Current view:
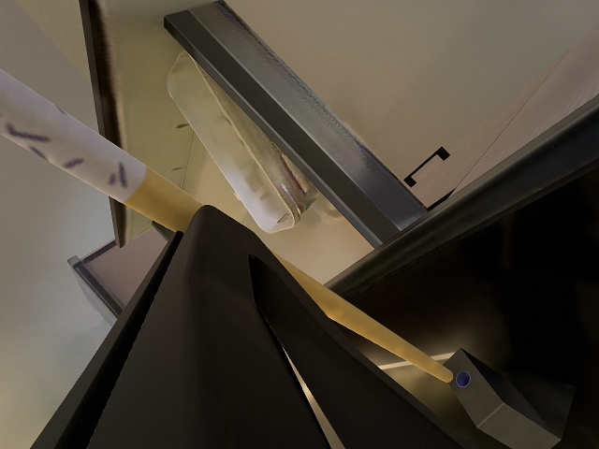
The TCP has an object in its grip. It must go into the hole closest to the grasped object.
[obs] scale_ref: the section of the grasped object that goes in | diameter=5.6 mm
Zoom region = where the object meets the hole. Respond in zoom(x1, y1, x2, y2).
zoom(390, 330, 500, 440)
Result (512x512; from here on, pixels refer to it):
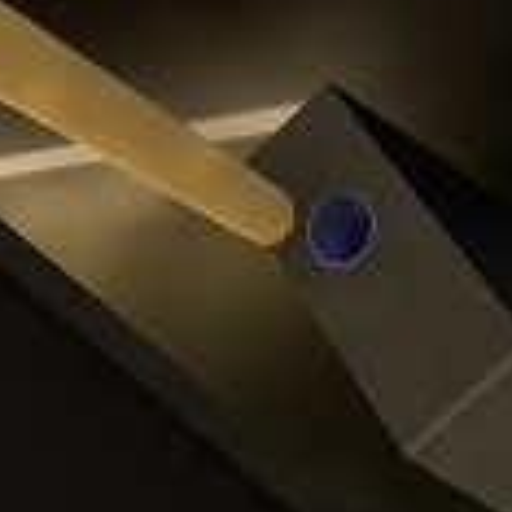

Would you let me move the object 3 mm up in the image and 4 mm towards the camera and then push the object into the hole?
No. Swing the object's back end 20.2° away from the camera, pivoting on its leading end. Then make that move, and slide it straight in.

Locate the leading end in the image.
(268, 216)

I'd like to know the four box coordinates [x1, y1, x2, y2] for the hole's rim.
[309, 194, 371, 263]

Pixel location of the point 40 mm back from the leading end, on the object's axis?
(75, 97)

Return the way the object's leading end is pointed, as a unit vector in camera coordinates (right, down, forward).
[0.62, 0.48, 0.61]

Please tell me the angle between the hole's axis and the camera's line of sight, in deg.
41.2°

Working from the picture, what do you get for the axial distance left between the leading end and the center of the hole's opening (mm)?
4 mm

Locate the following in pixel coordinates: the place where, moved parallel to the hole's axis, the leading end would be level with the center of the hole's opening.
(299, 235)
